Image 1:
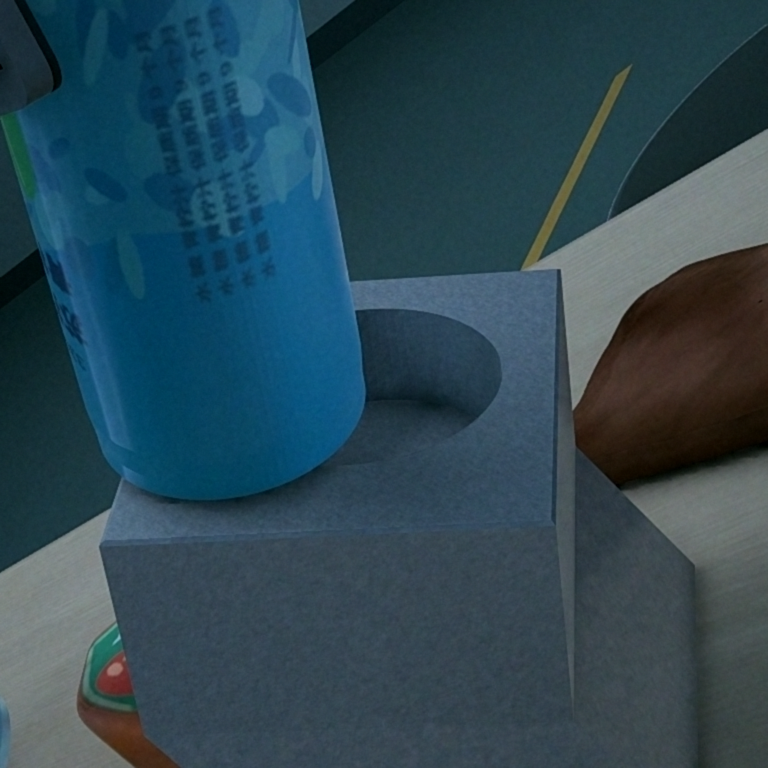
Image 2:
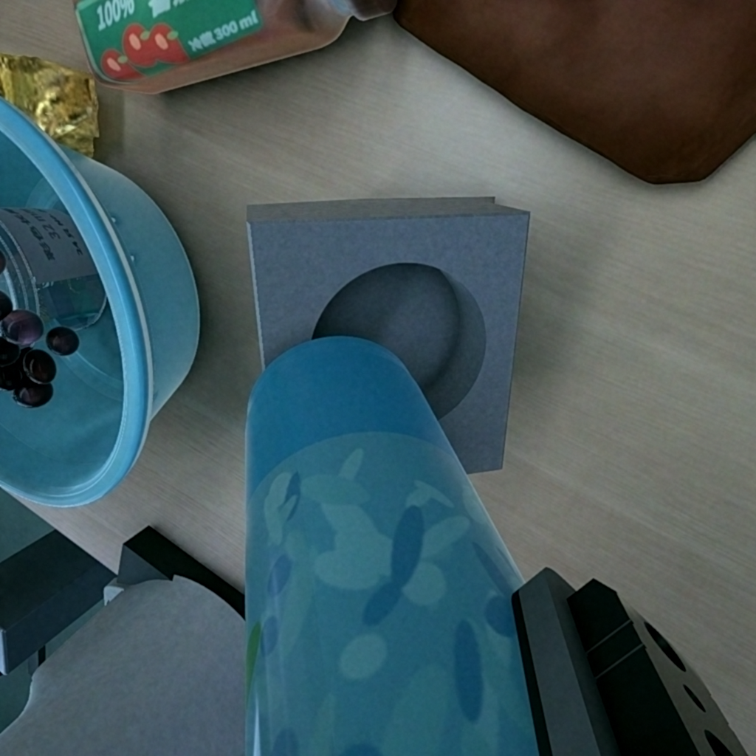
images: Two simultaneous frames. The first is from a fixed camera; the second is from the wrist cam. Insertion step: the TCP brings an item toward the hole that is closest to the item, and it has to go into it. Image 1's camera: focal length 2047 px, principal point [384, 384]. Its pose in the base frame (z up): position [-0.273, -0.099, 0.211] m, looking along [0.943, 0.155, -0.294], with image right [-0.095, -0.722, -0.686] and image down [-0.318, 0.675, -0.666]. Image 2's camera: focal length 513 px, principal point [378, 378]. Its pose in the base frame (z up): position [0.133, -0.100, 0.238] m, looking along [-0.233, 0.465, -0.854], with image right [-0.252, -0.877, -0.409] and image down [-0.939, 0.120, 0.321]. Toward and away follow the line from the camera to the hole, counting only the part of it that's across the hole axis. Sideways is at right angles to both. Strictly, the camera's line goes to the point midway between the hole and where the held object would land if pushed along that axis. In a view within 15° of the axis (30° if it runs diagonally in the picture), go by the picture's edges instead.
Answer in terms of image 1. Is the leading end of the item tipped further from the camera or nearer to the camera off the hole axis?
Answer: further
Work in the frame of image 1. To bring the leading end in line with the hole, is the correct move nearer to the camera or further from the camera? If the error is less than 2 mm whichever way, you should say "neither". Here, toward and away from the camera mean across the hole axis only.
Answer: further
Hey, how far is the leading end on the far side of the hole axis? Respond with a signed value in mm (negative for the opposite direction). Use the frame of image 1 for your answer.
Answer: -10
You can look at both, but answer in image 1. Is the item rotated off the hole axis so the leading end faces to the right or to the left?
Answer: right
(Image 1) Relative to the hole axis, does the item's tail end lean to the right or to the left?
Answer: left
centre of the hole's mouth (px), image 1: [358, 382]
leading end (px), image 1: [231, 408]
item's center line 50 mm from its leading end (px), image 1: [179, 188]
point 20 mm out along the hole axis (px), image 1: [345, 293]
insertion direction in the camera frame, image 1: [0.12, 0.84, 0.53]
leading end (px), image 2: [334, 411]
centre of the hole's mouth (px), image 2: [400, 354]
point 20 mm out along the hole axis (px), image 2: [420, 380]
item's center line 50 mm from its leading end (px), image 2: [367, 538]
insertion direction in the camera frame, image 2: [-0.22, -0.40, 0.89]
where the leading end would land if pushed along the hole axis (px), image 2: [331, 404]
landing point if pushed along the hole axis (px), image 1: [235, 430]
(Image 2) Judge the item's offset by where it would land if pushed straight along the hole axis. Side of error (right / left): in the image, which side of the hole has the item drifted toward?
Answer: Left
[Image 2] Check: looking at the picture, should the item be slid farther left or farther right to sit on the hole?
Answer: Farther right
